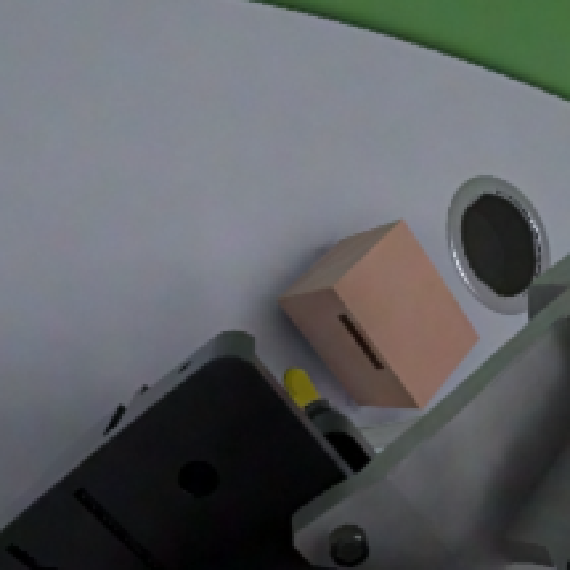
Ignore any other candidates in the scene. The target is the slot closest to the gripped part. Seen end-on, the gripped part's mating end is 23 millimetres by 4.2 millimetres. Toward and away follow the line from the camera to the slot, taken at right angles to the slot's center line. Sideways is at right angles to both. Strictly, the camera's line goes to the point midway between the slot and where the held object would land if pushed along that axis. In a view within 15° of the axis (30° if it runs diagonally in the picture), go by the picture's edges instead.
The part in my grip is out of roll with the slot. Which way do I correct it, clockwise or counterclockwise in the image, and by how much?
Counterclockwise, by 18.0°.
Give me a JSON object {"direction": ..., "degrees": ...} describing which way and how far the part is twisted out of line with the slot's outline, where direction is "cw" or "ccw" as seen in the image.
{"direction": "cw", "degrees": 18.0}
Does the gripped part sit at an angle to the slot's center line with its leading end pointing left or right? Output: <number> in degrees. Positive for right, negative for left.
0.2
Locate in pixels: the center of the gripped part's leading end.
[314, 389]
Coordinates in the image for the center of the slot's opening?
[361, 342]
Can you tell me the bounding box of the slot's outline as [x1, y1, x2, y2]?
[336, 313, 385, 369]
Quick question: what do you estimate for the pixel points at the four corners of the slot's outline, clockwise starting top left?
[336, 315], [345, 313], [385, 369], [376, 369]
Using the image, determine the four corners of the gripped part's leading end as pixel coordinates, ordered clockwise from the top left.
[296, 364], [305, 367], [331, 413], [322, 410]
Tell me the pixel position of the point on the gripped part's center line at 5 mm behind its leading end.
[304, 400]
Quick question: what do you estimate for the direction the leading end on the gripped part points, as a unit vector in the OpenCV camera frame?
[0.63, -0.70, 0.35]
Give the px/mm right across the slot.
3.0
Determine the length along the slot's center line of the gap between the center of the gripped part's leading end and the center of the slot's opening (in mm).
23.7 mm
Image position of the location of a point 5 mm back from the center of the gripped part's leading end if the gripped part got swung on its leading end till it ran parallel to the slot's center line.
[304, 400]
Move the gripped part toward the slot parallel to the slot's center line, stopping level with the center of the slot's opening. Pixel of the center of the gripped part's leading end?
[359, 341]
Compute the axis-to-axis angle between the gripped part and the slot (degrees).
0.2 deg
